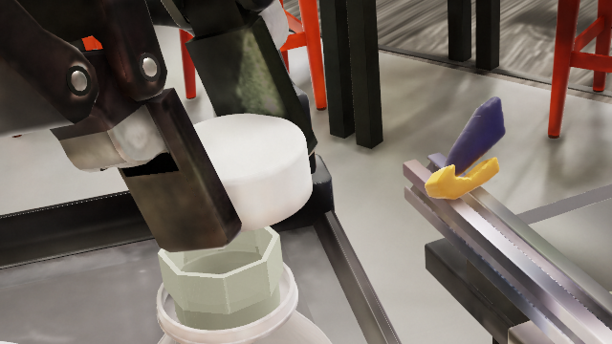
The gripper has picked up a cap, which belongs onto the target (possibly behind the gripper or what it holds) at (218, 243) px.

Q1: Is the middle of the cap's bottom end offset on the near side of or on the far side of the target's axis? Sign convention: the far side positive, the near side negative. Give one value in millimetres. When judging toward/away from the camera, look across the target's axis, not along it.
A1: 7.0

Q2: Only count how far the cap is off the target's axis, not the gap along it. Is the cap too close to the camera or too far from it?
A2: Too far

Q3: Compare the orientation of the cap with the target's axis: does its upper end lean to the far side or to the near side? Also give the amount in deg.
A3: Near side, 1°

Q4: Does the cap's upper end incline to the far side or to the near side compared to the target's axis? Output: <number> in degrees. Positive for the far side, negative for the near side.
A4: -1

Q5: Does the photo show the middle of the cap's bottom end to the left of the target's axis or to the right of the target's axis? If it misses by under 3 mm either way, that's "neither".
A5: Right

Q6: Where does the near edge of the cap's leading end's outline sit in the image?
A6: [248, 232]

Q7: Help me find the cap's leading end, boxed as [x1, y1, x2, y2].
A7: [170, 158, 312, 234]

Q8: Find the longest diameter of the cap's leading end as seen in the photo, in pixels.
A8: 144 px

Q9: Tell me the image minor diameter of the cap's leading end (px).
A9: 73 px

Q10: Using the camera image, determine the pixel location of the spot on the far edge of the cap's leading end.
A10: [235, 160]

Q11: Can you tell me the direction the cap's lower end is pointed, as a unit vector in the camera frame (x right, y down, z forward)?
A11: [0.10, 0.86, 0.50]

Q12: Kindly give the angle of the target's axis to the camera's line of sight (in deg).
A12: 58°

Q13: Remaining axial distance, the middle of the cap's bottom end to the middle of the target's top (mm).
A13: 8.6 mm

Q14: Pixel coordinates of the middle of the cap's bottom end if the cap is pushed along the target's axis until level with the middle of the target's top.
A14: [245, 224]

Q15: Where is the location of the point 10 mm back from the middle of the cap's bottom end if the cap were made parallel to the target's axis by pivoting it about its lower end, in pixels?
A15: [236, 157]
